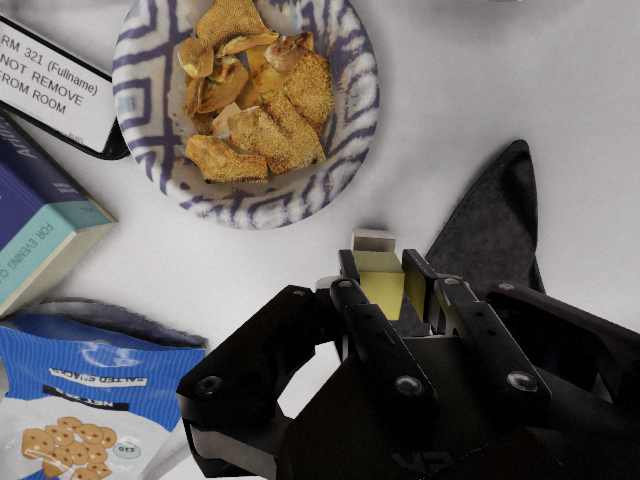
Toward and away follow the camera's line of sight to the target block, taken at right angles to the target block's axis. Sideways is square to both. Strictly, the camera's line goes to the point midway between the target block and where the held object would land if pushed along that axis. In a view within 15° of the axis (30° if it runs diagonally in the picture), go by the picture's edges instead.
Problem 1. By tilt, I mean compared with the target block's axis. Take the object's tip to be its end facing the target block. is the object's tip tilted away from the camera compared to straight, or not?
no
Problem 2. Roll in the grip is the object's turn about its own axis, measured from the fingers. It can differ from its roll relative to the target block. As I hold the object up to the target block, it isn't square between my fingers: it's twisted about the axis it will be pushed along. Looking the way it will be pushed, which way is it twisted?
Clockwise
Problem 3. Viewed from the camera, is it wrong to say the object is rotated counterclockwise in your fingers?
Yes
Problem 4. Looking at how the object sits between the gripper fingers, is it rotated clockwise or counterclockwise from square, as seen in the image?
Clockwise
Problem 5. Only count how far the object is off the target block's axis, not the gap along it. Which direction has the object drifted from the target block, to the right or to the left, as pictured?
It has drifted to the left.
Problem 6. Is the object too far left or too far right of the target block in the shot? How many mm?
Left, 7.8 mm
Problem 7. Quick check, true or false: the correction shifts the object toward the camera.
True
